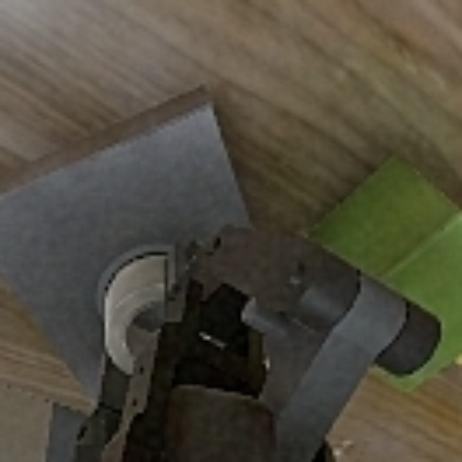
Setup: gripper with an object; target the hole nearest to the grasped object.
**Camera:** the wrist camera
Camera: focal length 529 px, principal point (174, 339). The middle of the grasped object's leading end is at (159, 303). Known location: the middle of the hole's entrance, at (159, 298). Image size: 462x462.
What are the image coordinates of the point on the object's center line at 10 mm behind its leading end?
(161, 317)
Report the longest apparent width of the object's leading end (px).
106 px
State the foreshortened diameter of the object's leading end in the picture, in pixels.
92 px
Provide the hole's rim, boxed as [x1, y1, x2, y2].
[105, 251, 211, 340]
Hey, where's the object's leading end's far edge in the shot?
(164, 346)
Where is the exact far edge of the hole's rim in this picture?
(164, 340)
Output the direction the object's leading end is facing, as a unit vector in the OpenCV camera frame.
[-0.09, -0.56, 0.82]
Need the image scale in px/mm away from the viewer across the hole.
2.2
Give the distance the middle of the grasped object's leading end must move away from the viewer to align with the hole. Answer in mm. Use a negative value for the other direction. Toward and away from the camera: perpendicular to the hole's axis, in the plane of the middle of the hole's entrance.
1.9
